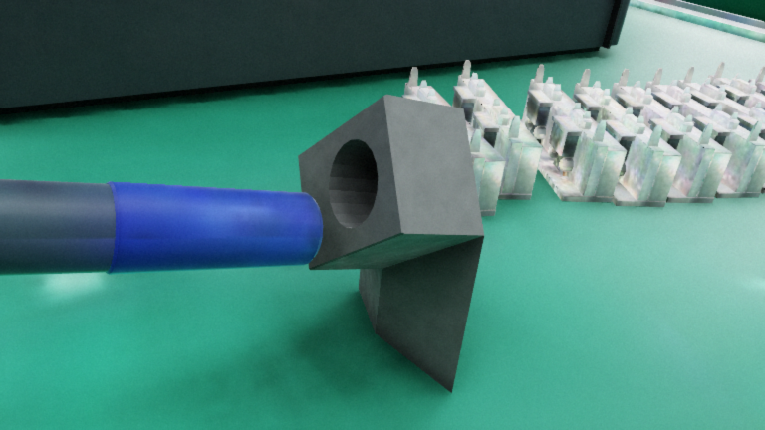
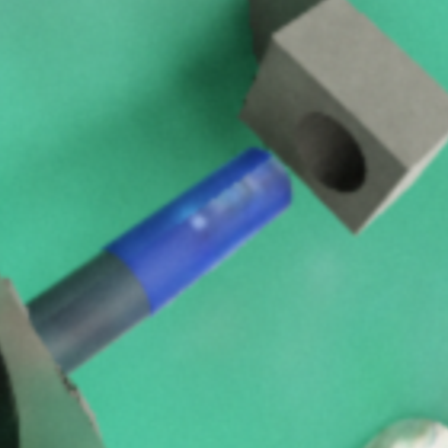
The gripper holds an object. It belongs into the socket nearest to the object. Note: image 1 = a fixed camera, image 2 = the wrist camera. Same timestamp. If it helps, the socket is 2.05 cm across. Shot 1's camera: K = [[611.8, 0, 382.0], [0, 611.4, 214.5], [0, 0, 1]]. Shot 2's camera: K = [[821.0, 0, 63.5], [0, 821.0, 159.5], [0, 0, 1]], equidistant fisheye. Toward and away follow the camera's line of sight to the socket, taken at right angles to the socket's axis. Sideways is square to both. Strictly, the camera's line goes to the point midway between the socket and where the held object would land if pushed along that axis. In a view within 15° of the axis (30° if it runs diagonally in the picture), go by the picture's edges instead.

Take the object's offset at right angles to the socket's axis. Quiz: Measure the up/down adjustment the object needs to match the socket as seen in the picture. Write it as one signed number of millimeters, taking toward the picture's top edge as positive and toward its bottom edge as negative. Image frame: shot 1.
+10.8 mm

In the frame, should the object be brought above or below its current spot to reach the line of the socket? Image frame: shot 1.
Above

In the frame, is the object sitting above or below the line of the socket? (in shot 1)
Below

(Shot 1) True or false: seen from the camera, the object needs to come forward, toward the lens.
True

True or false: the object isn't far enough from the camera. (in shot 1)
False
